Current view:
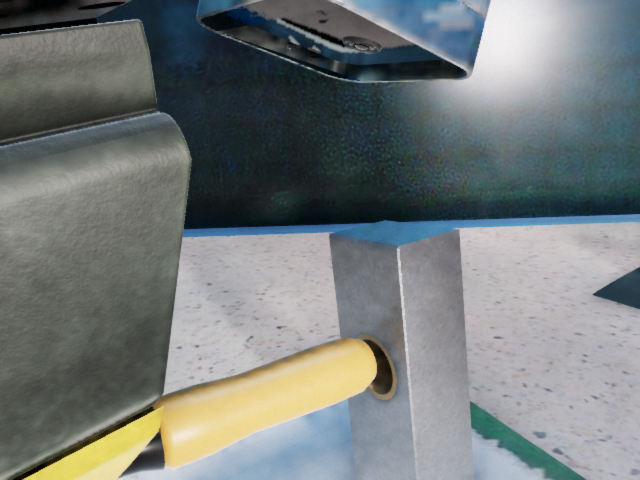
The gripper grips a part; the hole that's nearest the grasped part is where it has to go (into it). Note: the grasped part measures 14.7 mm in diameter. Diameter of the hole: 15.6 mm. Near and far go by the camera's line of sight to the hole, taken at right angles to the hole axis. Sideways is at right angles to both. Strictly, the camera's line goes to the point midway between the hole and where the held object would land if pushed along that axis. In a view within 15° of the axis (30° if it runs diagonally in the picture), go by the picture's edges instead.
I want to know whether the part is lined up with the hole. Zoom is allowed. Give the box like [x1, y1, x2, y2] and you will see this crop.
[140, 210, 410, 480]
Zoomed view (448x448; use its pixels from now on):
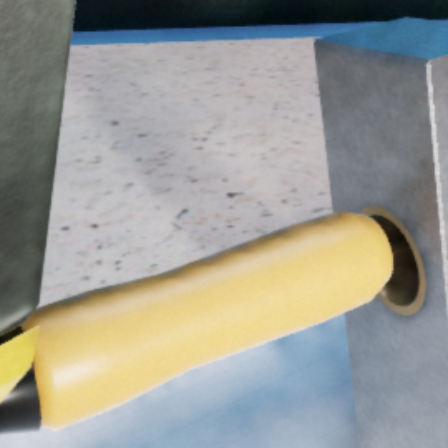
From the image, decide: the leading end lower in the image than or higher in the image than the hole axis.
Higher
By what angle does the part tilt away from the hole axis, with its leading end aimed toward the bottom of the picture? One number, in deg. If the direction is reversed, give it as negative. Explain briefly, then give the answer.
Leading end at [374, 247]
50 mm back along its center line: [64, 361]
If it were straight, that would be at [63, 376]
The difference has a component of 13.2 px toward the top of the picture
At about 8.23 px/mm, that's 13.2 / 8.23 = 1.6 mm
Its tail end leans asin(1.6 / 50) = 2° that way, so its leading end points toward the bottom of the picture
=> 2
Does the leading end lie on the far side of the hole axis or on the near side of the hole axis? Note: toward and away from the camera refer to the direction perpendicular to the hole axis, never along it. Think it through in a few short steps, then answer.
Leading end at [374, 247], hole at [388, 260]
Gap along the axis ≈ 5.3 mm
Pushed straight in, it lands at [400, 237]
Its miss has a component of 20.5 px to the near side
Scale that way ≈ 3.29 px/mm
Offset = 20.5 / 3.29 = 6.2 mm
=> Near side
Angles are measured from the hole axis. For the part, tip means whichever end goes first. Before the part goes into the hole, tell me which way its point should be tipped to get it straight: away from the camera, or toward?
Toward
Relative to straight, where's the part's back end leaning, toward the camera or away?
It's leaning toward the camera.
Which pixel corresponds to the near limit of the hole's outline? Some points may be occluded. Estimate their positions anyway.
[412, 250]
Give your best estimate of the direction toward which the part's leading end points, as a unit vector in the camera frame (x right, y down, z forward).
[0.83, -0.15, 0.54]
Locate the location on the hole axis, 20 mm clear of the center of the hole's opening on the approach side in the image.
[286, 303]
